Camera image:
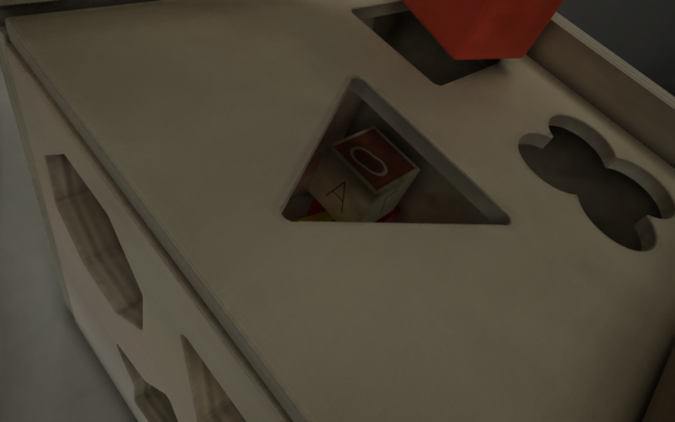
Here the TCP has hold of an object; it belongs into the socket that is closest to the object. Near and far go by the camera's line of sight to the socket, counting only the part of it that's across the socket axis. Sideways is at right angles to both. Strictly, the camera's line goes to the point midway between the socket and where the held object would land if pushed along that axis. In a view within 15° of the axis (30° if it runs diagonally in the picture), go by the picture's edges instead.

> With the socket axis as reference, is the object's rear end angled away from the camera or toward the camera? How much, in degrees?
0°

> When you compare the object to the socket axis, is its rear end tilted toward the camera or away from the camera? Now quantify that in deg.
0°

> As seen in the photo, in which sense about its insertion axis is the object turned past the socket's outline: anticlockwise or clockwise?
clockwise
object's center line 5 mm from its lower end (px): (470, 13)
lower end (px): (460, 29)

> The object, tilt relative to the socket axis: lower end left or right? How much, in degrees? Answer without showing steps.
0°
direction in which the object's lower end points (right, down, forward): [-0.31, 0.60, 0.74]

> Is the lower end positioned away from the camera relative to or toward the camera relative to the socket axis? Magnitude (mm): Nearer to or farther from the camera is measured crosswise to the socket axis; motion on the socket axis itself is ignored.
4.4 mm away

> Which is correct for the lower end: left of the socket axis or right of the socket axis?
right
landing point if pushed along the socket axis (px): (453, 42)
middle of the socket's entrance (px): (428, 36)
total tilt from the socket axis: 0°
